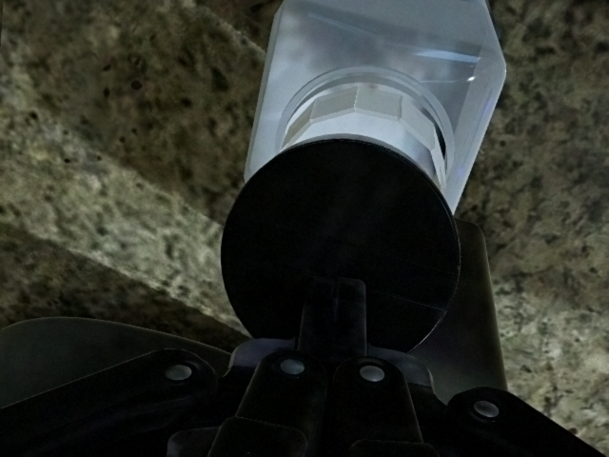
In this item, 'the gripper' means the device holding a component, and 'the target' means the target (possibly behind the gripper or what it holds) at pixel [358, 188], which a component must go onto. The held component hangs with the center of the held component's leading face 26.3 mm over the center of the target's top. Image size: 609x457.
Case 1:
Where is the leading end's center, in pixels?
(341, 242)
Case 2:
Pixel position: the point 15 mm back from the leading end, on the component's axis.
(339, 255)
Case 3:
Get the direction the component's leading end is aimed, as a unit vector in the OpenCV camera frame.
[0.08, -0.19, 0.98]
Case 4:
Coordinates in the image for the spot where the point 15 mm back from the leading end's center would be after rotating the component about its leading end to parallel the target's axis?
(335, 275)
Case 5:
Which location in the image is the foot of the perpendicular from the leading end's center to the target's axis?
(350, 237)
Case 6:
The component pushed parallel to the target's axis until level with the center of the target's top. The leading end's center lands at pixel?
(349, 193)
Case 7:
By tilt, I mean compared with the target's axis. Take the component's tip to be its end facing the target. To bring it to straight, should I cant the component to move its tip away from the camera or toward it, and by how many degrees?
Tip toward the camera, 20.4°
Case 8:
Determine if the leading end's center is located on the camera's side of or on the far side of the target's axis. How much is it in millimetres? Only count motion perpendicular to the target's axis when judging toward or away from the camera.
2 mm to the far side
